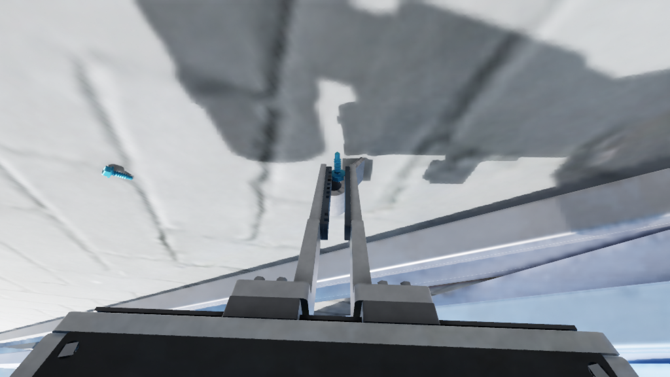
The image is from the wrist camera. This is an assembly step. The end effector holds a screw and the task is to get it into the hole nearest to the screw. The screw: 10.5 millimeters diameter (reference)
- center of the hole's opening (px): (333, 184)
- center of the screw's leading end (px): (337, 179)
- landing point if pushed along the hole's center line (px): (337, 184)
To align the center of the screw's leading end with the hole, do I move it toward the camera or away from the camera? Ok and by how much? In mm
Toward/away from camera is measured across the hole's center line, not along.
away, 1 mm
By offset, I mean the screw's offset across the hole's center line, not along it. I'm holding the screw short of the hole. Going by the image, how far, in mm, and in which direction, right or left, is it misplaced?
3 mm, right
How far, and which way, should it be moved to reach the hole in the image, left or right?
3 mm left
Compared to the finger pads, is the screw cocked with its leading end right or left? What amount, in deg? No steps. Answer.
right, 2 deg
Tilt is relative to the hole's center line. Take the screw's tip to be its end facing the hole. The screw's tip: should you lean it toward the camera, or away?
away
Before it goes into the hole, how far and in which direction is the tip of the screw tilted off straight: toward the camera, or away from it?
17° toward the camera
